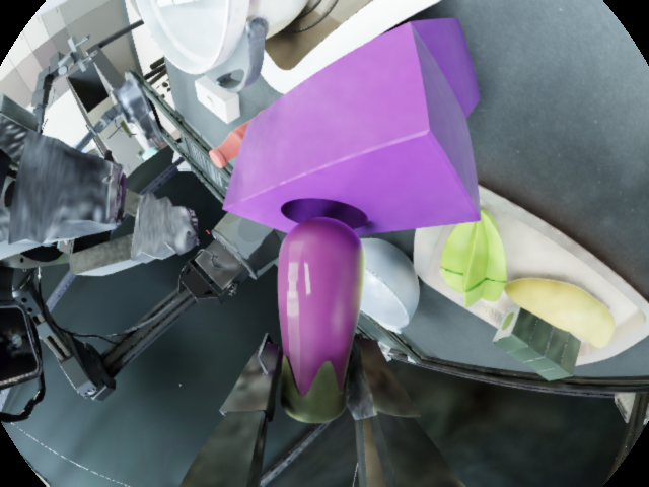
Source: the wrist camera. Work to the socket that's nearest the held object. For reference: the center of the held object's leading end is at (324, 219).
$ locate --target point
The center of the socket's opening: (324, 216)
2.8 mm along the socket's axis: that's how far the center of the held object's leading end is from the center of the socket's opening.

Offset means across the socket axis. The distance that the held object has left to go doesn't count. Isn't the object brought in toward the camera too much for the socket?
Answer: Yes
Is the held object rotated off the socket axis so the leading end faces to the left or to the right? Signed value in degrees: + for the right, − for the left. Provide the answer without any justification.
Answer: -4
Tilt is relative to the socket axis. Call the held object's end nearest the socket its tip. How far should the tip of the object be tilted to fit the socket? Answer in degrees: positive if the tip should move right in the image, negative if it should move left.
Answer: +4°
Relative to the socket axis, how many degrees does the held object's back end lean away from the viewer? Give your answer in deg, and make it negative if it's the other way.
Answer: 0
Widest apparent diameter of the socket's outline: 88 px
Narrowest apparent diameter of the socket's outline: 30 px
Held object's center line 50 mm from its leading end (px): (316, 356)
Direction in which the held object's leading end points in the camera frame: [0.06, -0.97, 0.24]
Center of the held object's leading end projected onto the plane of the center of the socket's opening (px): (325, 212)
